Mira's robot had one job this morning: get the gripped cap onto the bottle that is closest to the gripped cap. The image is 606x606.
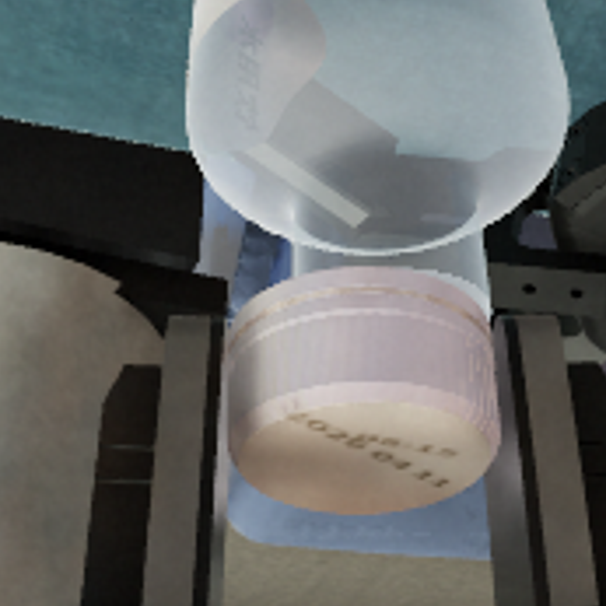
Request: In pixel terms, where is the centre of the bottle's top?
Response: (393, 319)
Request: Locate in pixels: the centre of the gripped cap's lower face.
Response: (359, 343)
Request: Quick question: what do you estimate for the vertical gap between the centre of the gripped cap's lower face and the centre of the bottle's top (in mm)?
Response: 3.3 mm
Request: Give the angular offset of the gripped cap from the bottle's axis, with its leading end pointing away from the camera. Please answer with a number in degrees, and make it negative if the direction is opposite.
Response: 4.5
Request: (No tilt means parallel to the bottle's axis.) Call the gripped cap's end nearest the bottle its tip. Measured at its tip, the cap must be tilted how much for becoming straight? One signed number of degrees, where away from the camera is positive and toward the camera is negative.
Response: -4.5°
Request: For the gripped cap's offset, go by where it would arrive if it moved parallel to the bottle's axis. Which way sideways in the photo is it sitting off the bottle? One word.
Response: left
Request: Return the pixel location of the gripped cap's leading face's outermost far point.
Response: (363, 407)
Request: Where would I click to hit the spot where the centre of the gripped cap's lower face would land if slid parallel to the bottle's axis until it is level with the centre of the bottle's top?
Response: (358, 320)
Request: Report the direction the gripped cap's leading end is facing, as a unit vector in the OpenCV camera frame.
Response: [0.02, -0.71, 0.71]
